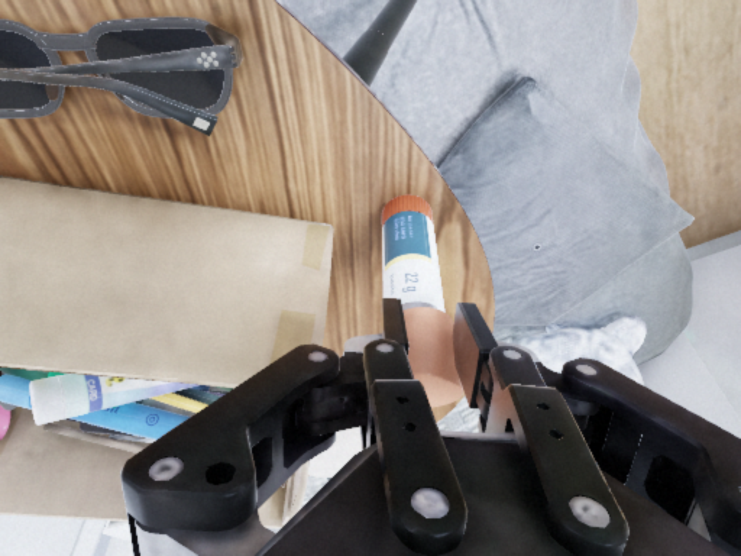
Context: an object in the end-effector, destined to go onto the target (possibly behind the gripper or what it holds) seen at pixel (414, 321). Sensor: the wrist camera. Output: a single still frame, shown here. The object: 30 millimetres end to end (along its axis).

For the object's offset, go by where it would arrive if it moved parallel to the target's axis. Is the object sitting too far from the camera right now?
No
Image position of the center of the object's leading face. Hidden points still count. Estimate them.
x=420, y=327
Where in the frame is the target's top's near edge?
x=412, y=301
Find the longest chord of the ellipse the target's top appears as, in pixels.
62 px
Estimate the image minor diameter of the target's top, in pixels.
37 px
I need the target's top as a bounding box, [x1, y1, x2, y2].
[384, 301, 445, 339]
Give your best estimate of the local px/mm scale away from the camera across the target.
1.4
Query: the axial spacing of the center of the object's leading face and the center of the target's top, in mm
8 mm
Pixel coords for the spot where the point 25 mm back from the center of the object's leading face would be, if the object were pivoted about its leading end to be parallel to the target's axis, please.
x=424, y=382
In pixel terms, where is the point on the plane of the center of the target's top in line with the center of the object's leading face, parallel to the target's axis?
x=418, y=311
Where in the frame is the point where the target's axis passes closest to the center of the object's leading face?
x=415, y=337
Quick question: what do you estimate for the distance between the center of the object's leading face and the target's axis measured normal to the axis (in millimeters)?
7 mm
